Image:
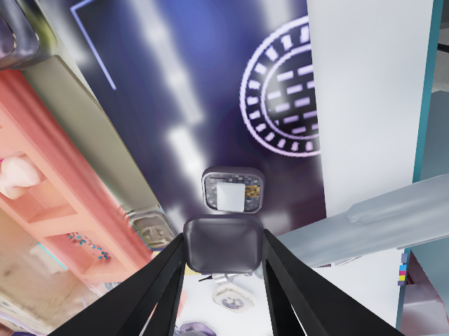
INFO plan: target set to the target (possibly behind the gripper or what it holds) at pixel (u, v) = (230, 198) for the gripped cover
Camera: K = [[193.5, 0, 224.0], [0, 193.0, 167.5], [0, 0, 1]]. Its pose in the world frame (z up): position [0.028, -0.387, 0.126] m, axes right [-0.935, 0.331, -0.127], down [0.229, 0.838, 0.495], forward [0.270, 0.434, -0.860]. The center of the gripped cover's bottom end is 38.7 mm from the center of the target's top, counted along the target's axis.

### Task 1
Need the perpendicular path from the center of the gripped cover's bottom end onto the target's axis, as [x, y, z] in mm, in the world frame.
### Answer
[0.3, 0.4, 0.0]

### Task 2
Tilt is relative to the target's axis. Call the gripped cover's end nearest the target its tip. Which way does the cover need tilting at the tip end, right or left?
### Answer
Right

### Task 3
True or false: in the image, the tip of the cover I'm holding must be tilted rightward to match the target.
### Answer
True

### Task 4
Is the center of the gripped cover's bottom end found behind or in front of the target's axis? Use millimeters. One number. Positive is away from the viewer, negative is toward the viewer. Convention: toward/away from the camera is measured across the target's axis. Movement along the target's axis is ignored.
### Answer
0

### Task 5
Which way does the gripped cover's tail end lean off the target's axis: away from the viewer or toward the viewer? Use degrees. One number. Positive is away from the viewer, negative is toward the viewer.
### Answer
-15.0

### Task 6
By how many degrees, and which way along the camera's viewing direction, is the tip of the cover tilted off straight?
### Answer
15.0° away from the camera

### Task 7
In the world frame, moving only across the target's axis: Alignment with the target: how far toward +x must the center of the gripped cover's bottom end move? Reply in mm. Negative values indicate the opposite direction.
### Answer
0

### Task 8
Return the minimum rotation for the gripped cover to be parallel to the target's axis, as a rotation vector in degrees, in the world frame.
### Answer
[-11, 11, 0]
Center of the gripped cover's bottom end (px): (223, 243)
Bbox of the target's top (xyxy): [216, 184, 245, 212]
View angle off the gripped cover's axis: 37.0°
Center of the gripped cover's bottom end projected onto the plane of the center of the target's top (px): (230, 198)
